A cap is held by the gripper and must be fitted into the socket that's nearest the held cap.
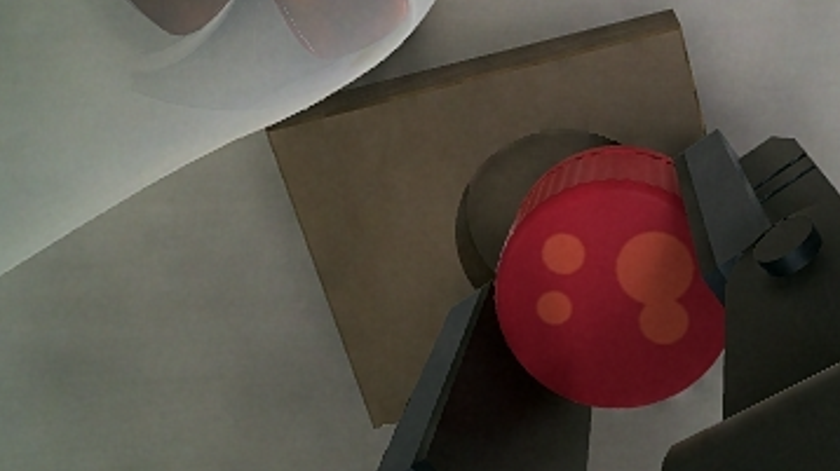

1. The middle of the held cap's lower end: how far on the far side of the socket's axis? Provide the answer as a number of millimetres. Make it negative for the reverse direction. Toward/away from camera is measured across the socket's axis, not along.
-2.7
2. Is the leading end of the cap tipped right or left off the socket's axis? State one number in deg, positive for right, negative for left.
3.3
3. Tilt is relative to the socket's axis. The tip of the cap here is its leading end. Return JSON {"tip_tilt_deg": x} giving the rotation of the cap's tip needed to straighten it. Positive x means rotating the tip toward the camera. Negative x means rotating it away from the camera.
{"tip_tilt_deg": 2.8}
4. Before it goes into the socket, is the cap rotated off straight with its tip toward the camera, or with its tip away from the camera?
It's rotated with its tip away from the camera.
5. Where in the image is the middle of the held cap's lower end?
(620, 249)
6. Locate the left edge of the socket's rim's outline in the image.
(455, 228)
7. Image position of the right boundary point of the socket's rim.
(674, 241)
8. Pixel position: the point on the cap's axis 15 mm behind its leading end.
(614, 299)
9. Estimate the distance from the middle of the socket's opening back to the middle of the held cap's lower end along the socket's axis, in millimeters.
9.6 mm
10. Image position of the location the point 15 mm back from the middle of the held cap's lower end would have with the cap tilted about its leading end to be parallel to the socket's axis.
(621, 305)
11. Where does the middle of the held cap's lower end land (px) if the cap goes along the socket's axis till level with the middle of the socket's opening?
(620, 221)
